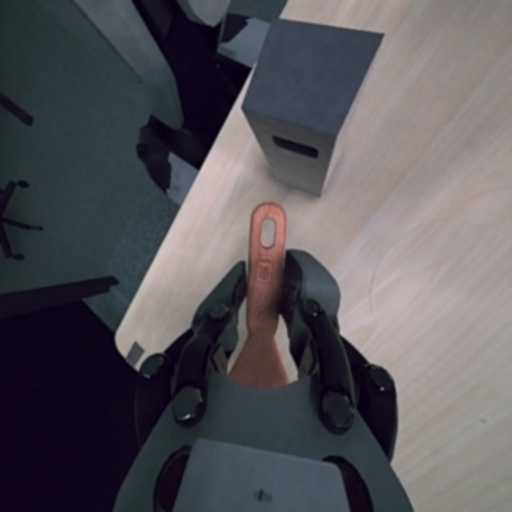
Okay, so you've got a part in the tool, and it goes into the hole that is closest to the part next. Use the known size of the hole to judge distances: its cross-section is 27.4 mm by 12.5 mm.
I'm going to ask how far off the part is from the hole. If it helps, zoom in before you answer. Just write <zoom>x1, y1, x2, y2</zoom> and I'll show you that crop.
<zoom>190, 60, 430, 300</zoom>
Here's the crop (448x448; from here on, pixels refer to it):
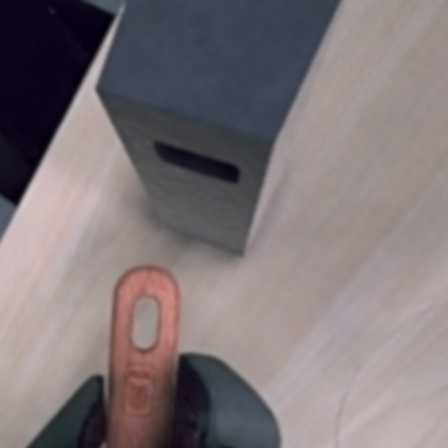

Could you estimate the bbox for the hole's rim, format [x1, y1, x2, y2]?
[152, 141, 240, 183]

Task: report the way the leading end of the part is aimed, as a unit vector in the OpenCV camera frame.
[0.06, -0.98, -0.17]

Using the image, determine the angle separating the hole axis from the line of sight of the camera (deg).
68

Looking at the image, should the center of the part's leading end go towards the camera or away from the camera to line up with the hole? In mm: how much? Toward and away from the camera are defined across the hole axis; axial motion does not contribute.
15.2 mm towards

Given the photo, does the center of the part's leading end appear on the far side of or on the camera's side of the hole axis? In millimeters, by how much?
15.2 mm to the far side

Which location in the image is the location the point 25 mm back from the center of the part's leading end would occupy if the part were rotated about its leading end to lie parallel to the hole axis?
(121, 329)

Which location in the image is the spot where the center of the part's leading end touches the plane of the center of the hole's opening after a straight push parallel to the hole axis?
(185, 179)

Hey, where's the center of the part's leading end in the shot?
(148, 266)

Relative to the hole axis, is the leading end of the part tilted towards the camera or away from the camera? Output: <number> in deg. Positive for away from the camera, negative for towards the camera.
1

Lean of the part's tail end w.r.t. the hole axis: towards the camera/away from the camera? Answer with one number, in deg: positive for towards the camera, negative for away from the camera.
1

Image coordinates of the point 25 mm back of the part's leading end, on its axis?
(144, 335)

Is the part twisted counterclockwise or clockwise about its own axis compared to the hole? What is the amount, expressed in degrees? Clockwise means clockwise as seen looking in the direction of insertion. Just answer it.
14° clockwise

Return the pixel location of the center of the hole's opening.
(196, 163)
